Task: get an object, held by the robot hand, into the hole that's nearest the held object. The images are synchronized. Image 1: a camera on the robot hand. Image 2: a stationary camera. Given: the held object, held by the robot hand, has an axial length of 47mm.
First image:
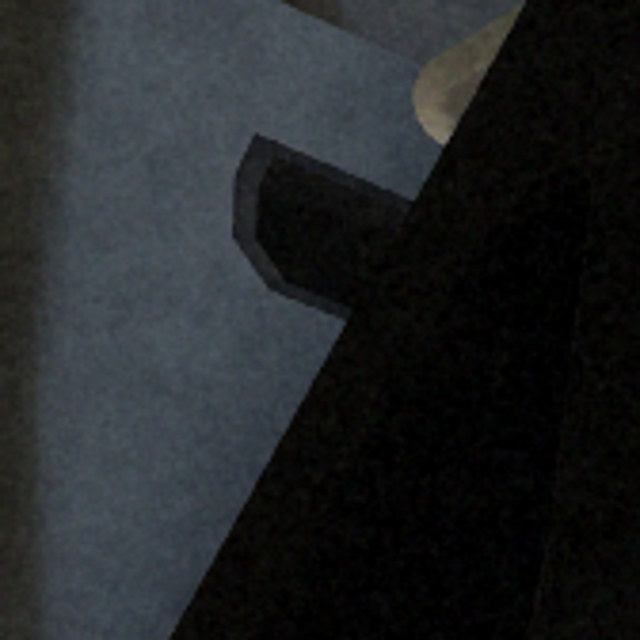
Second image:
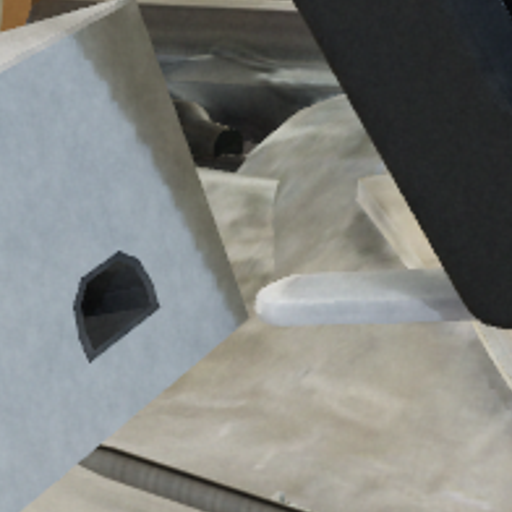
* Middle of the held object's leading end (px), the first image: [455, 142]
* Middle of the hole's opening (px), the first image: [352, 248]
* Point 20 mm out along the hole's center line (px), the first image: [606, 174]
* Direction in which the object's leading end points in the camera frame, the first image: [-0.53, 0.30, 0.79]
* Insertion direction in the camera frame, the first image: [-0.52, 0.19, 0.84]
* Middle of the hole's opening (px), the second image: [113, 299]
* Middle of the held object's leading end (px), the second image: [257, 297]
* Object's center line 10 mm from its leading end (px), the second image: [392, 292]
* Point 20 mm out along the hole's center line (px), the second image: [358, 256]
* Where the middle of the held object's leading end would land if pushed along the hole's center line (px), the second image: [133, 317]
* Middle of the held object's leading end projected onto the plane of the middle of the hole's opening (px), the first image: [332, 184]

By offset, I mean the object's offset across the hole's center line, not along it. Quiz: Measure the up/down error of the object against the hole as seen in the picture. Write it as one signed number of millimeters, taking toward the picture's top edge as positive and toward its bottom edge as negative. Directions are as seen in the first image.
+2.7 mm

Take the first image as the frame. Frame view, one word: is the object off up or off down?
up

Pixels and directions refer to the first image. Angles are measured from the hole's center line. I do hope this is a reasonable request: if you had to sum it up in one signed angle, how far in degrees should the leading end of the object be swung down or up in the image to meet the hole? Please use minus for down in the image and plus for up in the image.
+6.0°

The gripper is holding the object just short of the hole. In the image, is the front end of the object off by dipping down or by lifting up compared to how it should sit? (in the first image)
down

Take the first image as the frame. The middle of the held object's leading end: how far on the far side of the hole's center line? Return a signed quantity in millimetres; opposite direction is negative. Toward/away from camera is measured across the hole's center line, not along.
0.0

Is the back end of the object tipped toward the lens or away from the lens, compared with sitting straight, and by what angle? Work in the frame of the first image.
Away from the lens, 3.7°

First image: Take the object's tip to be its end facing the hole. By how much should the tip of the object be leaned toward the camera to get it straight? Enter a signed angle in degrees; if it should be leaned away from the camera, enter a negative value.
-3.7°
